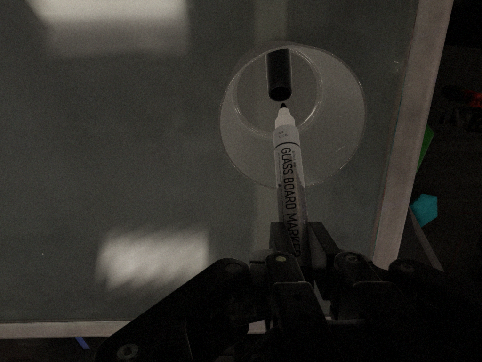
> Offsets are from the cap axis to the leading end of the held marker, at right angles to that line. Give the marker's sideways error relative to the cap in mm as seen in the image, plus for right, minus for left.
+1.5 mm
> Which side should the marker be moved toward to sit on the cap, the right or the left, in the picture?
left
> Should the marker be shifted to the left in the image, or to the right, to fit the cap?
It should be shifted to the left.
